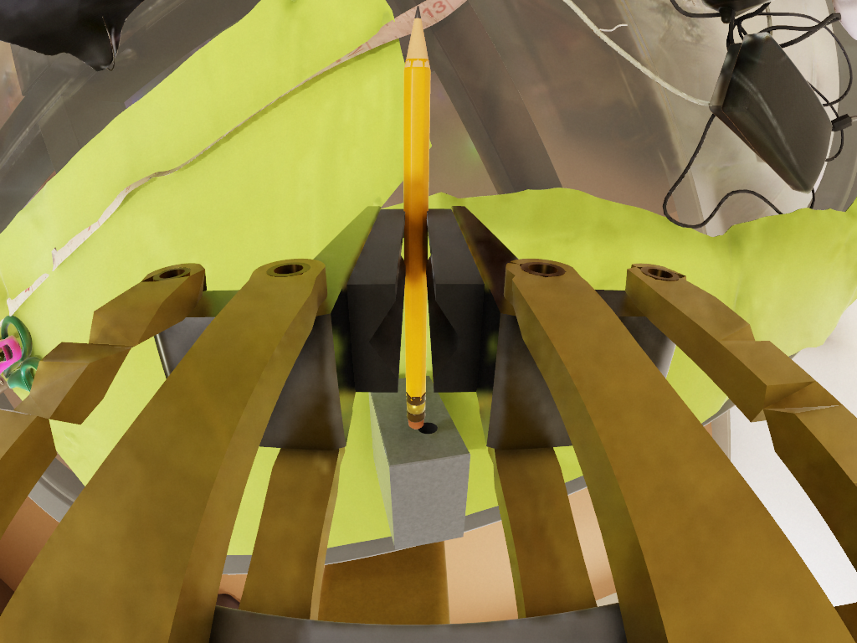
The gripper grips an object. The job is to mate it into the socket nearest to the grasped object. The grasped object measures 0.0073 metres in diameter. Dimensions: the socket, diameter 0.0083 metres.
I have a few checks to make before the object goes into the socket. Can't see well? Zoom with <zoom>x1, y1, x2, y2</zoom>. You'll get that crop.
<zoom>360, 350, 490, 480</zoom>
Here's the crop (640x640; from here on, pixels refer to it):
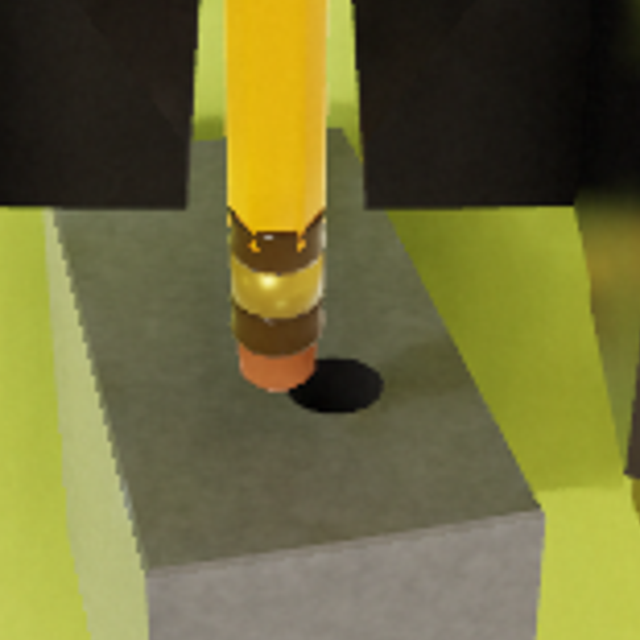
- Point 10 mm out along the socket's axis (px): [335, 287]
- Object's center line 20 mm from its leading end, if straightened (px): [275, 160]
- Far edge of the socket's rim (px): [333, 357]
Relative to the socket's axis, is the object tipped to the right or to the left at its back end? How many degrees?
0°
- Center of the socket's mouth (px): [334, 385]
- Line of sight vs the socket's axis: 54°
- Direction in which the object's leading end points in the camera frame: [-0.01, 0.87, 0.50]
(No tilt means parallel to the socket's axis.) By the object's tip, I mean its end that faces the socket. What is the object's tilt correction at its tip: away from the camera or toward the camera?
The tip needs 9° toward the camera.
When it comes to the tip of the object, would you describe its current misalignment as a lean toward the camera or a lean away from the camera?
Away
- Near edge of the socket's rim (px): [335, 414]
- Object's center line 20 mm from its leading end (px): [276, 183]
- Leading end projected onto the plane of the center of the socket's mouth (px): [278, 431]
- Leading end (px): [277, 374]
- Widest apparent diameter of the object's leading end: 76 px
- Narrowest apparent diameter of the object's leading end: 52 px
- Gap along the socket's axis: 6 mm
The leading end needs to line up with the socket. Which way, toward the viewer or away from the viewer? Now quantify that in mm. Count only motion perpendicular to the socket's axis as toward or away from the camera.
Away, 6 mm
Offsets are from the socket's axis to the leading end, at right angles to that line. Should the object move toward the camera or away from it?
away
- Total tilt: 9°
